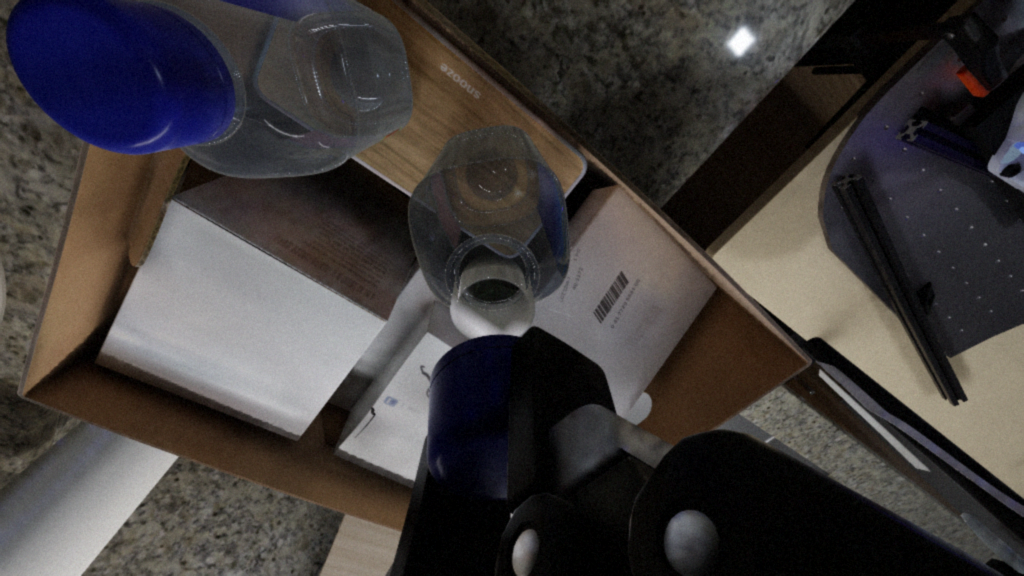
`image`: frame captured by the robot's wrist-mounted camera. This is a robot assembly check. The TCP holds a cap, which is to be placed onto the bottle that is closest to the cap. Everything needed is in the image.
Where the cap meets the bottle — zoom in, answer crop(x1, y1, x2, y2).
crop(320, 240, 600, 520)
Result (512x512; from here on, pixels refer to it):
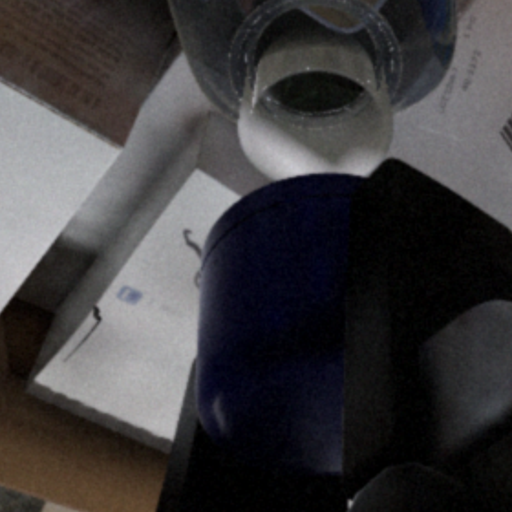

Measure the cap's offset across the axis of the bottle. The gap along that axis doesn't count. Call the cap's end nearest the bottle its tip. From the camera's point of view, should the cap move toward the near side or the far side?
Toward the near side.

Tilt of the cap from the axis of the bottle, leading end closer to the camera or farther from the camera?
Closer

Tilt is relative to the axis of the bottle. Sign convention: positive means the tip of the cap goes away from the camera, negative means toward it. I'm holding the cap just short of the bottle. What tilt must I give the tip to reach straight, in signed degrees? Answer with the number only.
5

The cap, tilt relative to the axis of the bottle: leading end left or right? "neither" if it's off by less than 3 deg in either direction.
Left

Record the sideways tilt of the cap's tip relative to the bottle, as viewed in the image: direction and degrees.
Left, 5°

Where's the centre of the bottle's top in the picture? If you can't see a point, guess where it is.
(316, 130)

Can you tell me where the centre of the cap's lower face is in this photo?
(318, 257)

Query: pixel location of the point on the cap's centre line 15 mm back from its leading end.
(329, 357)

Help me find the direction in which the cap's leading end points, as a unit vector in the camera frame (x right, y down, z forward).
[-0.13, -0.56, 0.82]

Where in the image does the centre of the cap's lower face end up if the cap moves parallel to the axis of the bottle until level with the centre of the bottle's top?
(317, 150)

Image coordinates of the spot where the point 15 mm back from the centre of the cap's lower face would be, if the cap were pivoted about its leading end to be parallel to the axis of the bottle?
(319, 350)
